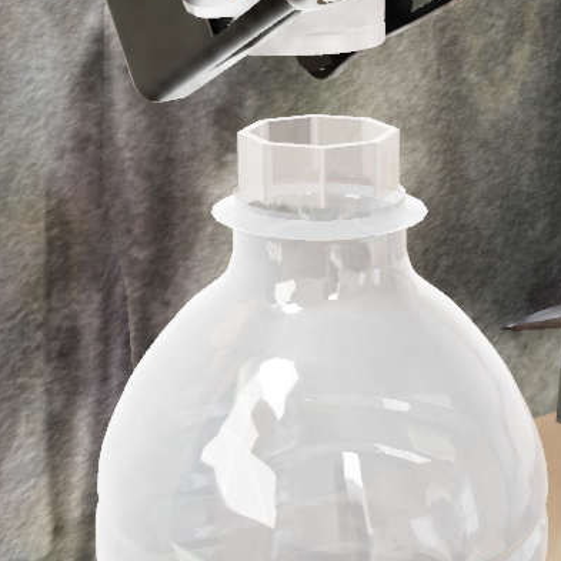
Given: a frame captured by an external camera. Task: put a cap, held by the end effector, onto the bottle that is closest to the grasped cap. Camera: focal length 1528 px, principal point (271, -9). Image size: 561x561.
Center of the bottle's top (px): (317, 130)
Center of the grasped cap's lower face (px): (285, 40)
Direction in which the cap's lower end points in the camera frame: [0.01, 0.99, 0.11]
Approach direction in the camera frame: [0.01, 0.99, 0.12]
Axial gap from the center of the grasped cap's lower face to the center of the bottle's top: 13 mm
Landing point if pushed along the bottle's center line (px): (286, 131)

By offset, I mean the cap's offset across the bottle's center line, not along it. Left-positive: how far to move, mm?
-5 mm

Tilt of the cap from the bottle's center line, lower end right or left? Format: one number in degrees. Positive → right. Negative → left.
0
